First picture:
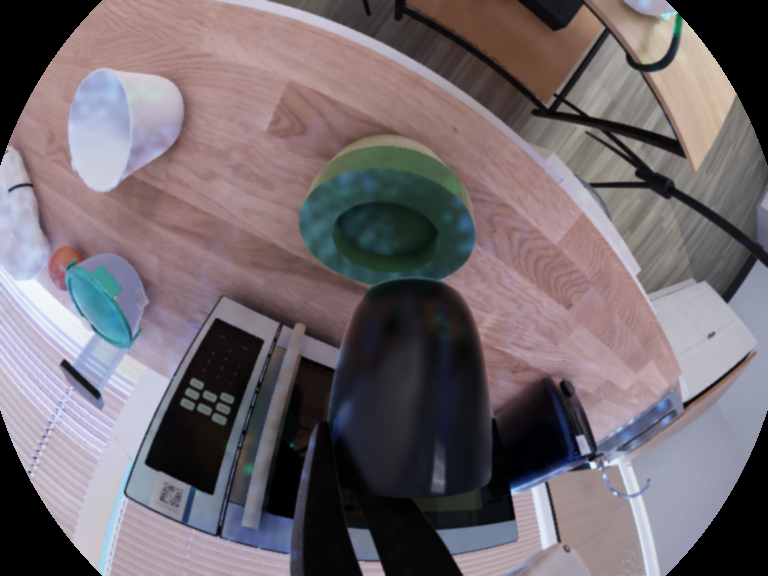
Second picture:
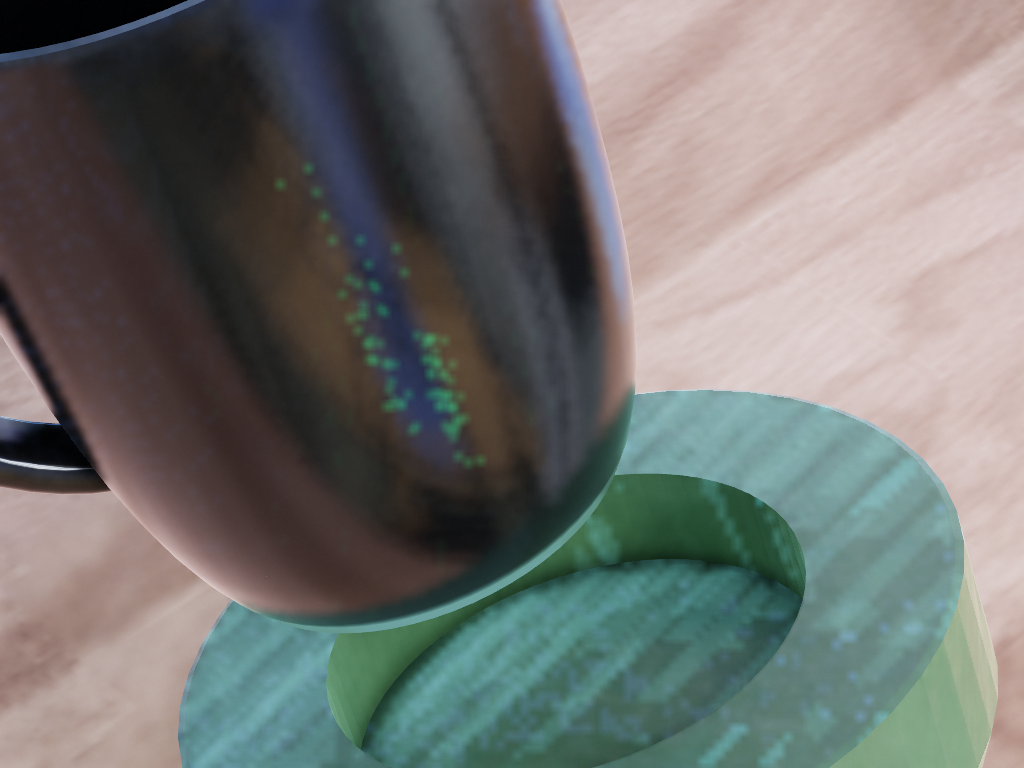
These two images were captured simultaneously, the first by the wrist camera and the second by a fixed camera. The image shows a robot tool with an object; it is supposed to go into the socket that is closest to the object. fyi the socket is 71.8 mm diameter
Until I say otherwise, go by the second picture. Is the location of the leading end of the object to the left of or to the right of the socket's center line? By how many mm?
left, 12.4 mm
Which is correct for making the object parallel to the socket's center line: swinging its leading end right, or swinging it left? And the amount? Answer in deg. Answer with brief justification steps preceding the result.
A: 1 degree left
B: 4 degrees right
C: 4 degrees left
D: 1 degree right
Leading end at (425, 494)
50 mm back along its center line: (291, 199)
If it were straight, that would be at (316, 184)
The difference has a component of 28.0 px left
At about 7.74 px/mm, that's 28.0 / 7.74 = 3.6 mm
Its rear end leans asin(3.6 / 50) = 4° that way, so its leading end points right
Answer: C
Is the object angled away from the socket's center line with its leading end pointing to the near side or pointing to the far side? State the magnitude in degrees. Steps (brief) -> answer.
If it were straight, the object would be seen about 58° from end-on
It's seen about 57° from end-on
Its rear end leans 58 - 57 = 1° to the near side, so its leading end points to the far side
Answer: far side, 1 degree
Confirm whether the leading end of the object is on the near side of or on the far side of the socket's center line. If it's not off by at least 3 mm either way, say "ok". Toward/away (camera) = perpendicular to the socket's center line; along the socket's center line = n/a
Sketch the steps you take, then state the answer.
The second picture: leading end at (425, 494), socket at (563, 621)
The first picture: leading end at (412, 299), socket at (385, 242)
Let g be the gap along the axis, d the offset away from the second picture's camera, and s the offset to the right in the second picture
s ≈ -12.4 mm
In the second picture it looks 22.3 mm out along the axis: 0.83 g + 0.56 d + 0.01 s = 22.3
In the first picture it looks 20.9 mm across the axis (right is positive): -0.86 d - 0.51 s = 20.9
Solving: g = 38.5 mm, d = -16.9 mm
Answer: near side
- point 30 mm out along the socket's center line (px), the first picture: (379, 280)
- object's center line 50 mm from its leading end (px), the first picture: (410, 384)
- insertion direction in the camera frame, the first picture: [0.11, -0.86, 0.50]
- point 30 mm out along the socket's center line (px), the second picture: (507, 454)
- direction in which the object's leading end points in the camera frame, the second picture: [0.34, 0.78, 0.53]
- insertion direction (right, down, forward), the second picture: [0.27, 0.82, 0.51]
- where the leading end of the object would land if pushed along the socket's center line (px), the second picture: (503, 714)
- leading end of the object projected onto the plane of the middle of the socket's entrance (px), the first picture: (416, 248)
